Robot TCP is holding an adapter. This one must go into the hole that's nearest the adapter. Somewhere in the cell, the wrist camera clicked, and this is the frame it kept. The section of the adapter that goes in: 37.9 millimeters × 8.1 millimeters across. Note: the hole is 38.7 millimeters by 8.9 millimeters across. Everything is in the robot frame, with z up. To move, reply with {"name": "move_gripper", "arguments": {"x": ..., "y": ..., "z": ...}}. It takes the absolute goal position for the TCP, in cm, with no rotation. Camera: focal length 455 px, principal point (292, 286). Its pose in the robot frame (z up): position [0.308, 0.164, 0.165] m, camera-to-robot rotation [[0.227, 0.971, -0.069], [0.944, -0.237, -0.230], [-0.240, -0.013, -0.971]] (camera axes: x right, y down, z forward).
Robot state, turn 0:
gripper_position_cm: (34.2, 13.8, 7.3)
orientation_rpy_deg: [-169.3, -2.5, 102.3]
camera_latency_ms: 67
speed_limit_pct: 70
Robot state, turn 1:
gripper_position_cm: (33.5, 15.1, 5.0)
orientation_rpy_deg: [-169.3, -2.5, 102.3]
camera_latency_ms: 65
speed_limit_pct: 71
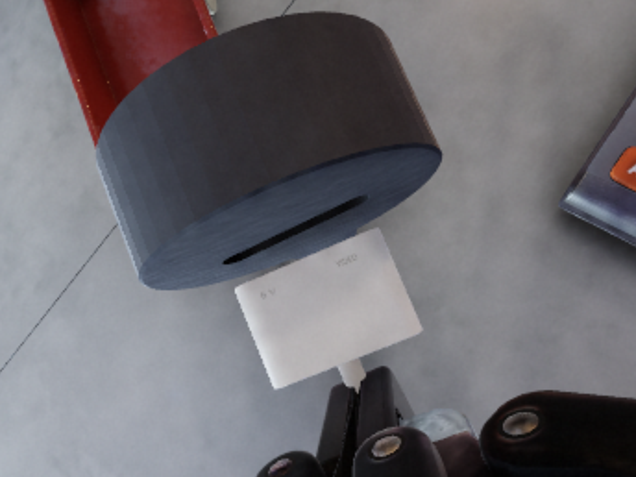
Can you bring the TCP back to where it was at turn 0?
{"name": "move_gripper", "arguments": {"x": 34.2, "y": 13.8, "z": 7.3}}
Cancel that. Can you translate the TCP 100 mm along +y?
{"name": "move_gripper", "arguments": {"x": 33.5, "y": 25.1, "z": 5.0}}
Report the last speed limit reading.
71%
